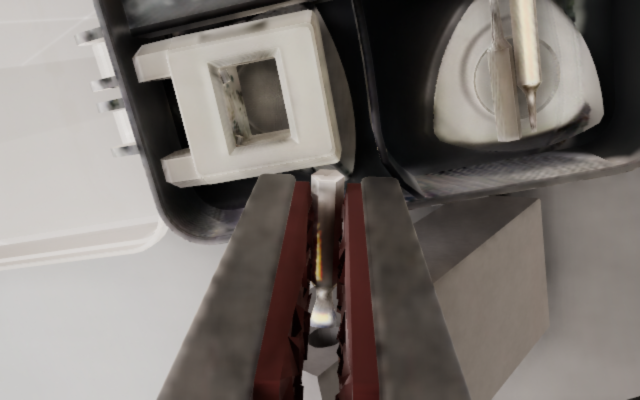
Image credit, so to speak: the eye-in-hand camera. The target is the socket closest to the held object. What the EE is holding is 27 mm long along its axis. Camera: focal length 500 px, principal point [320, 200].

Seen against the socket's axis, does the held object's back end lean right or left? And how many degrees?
Right, 10°

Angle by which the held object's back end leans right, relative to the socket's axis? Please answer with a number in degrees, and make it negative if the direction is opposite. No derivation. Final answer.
10

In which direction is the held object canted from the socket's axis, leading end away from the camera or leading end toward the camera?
Away

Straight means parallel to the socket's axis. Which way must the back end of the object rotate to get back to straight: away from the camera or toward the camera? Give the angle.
Away from the camera, 14°
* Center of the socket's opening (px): [325, 336]
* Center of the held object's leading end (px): [323, 326]
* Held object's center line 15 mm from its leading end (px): [325, 249]
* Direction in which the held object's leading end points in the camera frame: [-0.02, 0.88, 0.47]
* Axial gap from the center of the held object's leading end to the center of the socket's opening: 2 mm
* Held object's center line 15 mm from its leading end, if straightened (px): [305, 241]
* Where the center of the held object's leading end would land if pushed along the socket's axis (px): [325, 336]
